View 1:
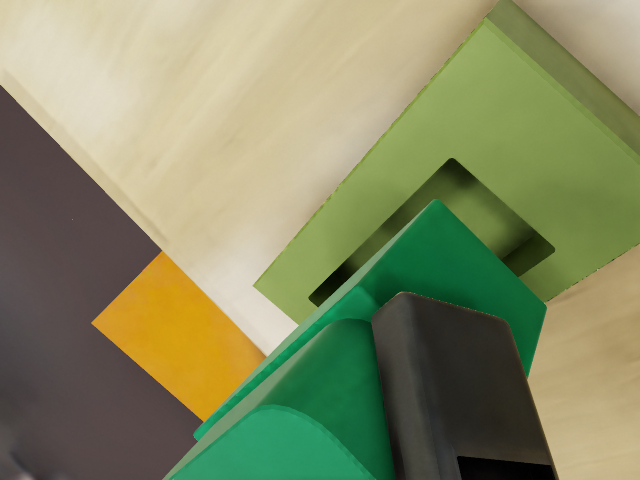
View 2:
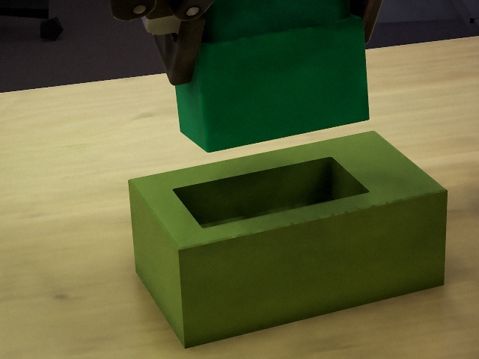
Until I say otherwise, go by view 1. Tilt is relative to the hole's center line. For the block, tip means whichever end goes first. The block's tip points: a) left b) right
b
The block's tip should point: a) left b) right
a
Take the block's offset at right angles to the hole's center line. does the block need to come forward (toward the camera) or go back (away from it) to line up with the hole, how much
back, 2.9 mm
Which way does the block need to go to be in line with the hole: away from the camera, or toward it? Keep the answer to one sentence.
It needs to go away from the camera.
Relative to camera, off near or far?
Near
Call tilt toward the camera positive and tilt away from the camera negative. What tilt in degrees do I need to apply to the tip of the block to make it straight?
+3°
